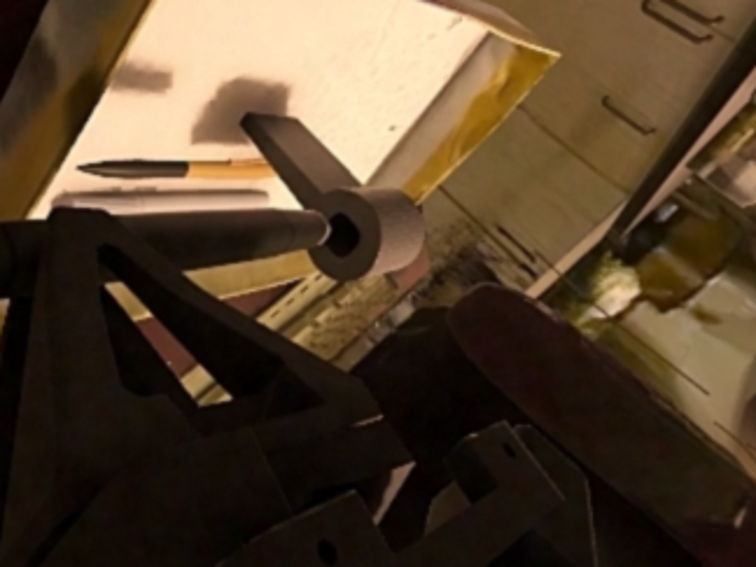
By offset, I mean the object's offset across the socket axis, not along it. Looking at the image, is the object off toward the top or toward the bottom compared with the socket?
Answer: It's off toward the top of the image.
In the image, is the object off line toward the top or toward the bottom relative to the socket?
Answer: Toward the top
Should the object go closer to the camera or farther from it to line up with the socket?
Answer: Farther
